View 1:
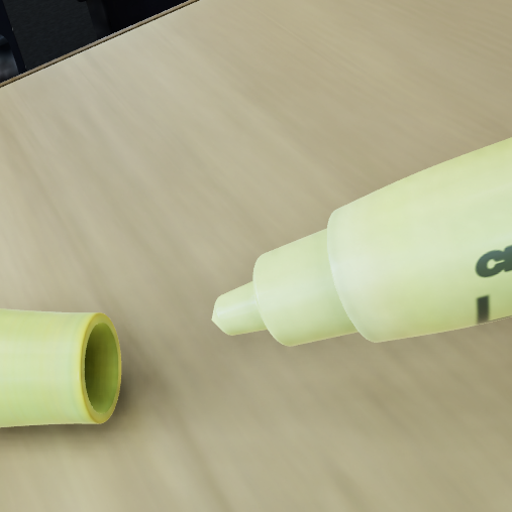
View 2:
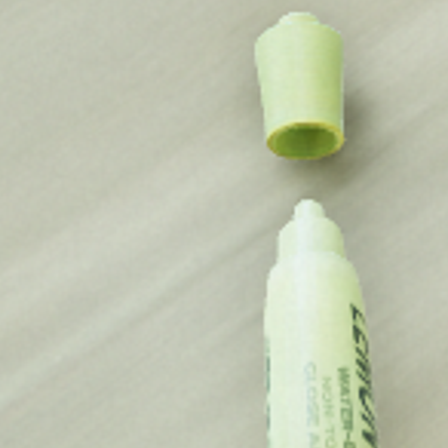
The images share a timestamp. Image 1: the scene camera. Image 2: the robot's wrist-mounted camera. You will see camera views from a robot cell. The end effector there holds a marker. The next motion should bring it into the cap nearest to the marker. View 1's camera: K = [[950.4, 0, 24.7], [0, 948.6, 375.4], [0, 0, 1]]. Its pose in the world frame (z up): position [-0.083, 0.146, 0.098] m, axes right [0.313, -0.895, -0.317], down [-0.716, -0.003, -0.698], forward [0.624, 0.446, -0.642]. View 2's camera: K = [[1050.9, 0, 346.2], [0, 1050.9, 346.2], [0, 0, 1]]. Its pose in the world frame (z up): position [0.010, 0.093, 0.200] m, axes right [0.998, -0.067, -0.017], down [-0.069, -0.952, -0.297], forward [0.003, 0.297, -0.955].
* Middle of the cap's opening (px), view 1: (102, 368)
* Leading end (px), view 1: (211, 320)
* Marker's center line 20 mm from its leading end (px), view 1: (364, 273)
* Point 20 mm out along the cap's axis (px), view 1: (244, 368)
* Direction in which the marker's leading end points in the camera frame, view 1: [-0.75, 0.23, 0.62]
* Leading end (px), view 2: (308, 202)
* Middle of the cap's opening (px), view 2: (305, 142)
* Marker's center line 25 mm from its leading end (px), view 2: (314, 305)
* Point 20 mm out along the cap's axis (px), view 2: (311, 233)
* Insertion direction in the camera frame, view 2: [-0.07, -0.95, 0.30]
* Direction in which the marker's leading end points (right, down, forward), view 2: [-0.07, -0.80, 0.59]
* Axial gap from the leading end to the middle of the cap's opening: 17.4 mm
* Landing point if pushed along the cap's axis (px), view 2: (303, 120)
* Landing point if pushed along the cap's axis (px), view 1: (85, 323)
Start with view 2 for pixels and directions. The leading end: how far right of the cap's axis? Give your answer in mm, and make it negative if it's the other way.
-0.2
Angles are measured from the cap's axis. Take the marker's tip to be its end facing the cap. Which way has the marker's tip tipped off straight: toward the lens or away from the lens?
Away from the lens, by 19°.
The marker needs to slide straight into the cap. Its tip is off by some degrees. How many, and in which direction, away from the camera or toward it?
19 degrees, away from the camera.
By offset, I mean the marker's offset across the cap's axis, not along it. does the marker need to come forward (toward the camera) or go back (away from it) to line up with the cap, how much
back, 8.7 mm
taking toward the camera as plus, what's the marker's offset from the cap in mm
+8.7 mm
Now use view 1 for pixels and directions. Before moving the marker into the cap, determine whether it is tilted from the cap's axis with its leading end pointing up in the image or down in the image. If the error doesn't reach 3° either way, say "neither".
Down
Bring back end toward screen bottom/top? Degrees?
Toward screen bottom, 14°
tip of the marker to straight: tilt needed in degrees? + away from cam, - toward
-13°
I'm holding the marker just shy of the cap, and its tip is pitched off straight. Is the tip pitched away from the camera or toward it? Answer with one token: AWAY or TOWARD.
AWAY
